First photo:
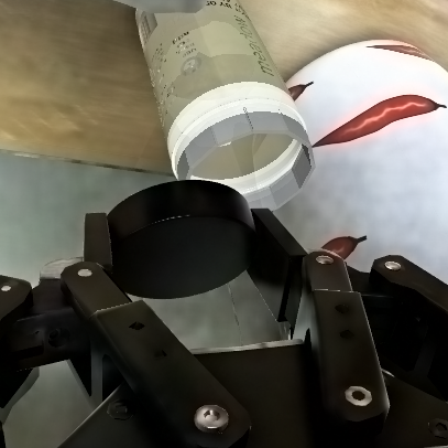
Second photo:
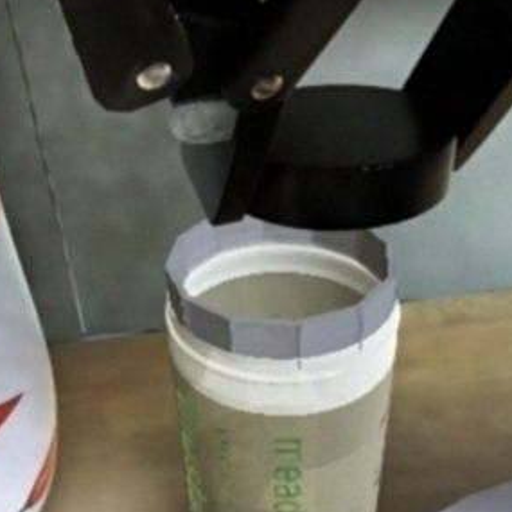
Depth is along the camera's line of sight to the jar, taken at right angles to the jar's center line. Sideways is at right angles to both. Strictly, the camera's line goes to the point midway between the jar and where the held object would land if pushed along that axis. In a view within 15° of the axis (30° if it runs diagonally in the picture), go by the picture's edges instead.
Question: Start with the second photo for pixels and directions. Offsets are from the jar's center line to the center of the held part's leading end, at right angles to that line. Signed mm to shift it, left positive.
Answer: 10.2 mm
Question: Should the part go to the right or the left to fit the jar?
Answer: It should go to the left.
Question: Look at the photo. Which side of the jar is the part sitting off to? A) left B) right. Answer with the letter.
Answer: B
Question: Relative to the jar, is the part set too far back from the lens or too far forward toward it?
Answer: Too far back from the lens, 27.3 mm.
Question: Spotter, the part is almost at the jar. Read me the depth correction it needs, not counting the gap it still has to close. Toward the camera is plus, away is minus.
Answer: +27.3 mm
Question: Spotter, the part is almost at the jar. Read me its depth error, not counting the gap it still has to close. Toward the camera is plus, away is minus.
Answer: -27.3 mm
